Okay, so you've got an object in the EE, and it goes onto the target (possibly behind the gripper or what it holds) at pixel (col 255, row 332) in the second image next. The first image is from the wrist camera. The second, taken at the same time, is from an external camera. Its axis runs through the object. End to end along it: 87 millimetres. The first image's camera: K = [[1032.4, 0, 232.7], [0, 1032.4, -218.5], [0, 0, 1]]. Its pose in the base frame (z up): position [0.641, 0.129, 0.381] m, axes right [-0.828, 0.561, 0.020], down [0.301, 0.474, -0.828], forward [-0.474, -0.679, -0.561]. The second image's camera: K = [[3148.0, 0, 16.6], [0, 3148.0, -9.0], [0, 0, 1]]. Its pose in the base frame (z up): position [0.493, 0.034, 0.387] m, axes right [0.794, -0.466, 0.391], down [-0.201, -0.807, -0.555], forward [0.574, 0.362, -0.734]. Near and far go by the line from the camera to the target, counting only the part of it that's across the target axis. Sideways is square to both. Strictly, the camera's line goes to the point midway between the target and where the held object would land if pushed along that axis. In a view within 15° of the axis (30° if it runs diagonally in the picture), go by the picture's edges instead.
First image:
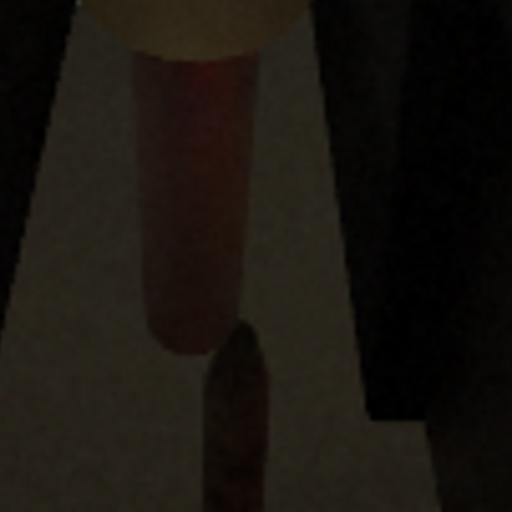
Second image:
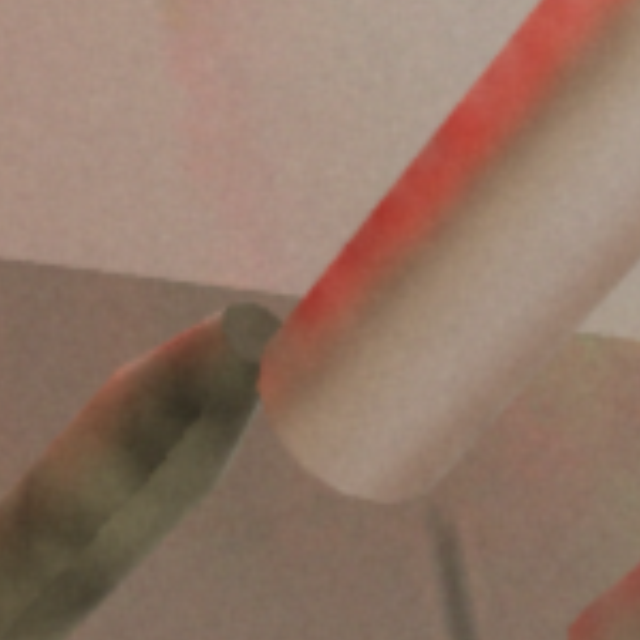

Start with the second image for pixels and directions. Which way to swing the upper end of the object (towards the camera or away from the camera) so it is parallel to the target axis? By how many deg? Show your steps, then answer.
Bottom at (356, 407)
20 mm back along its center line: (535, 197)
If it were straight, that would be at (541, 227)
The difference has a component of 18.2 px away from the camera
At about 13.75 px/mm, that's 18.2 / 13.75 = 1.3 mm
Its upper end leans asin(1.3 / 20) = 4° that way, so its bottom points towards the camera
Answer: towards, 4°
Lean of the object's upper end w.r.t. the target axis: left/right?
left
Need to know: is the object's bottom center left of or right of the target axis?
right
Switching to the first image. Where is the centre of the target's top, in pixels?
(239, 336)
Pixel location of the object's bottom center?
(192, 305)
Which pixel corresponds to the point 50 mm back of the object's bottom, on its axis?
(195, 68)
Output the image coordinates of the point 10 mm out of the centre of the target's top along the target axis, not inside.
(241, 291)
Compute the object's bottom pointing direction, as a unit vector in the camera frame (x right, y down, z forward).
[-0.03, 0.77, 0.63]
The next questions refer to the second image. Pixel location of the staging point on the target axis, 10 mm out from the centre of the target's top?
(338, 243)
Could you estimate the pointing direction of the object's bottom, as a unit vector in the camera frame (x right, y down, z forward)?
[-0.38, 0.63, 0.68]
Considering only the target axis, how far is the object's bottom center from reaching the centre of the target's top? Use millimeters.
0.6 mm
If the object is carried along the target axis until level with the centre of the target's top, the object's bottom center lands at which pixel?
(351, 412)
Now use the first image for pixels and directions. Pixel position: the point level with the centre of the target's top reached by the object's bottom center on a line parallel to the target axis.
(192, 308)
